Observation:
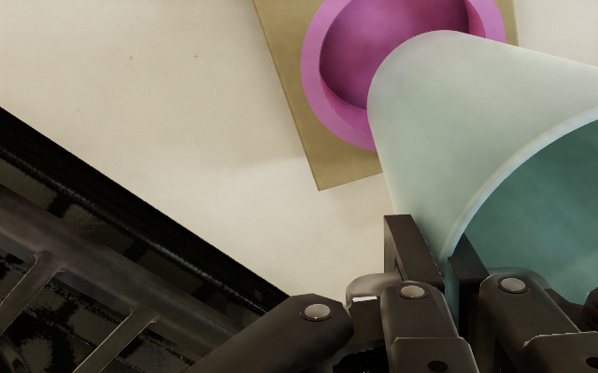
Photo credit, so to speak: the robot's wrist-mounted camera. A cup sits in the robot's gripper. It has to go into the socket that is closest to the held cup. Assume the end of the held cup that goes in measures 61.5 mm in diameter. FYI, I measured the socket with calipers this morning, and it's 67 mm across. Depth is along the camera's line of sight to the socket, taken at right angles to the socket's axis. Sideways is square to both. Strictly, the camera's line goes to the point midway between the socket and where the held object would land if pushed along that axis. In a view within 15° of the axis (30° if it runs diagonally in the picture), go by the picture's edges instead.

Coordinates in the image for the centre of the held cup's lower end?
(433, 98)
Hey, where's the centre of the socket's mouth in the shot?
(403, 62)
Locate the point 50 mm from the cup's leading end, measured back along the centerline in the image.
(482, 146)
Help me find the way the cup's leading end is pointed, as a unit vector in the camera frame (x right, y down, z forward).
[-0.15, -0.44, 0.88]
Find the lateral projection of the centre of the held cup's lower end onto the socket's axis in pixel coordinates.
(406, 69)
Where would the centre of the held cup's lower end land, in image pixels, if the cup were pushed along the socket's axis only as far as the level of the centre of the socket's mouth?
(429, 91)
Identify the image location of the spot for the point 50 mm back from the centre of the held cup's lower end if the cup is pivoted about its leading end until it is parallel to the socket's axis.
(469, 161)
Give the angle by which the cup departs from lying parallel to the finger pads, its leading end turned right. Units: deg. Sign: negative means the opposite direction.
-8
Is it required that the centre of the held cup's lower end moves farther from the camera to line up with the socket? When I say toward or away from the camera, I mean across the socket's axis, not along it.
No
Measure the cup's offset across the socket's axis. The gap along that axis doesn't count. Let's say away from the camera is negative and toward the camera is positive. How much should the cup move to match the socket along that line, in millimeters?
+17.1 mm
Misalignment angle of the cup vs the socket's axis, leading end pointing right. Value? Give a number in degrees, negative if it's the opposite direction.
-7
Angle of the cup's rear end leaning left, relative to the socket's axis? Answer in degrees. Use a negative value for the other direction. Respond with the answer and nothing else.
-7
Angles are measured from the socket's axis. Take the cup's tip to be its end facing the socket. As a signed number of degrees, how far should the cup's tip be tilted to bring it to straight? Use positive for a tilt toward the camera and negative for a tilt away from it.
+3°
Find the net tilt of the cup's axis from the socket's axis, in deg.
7°
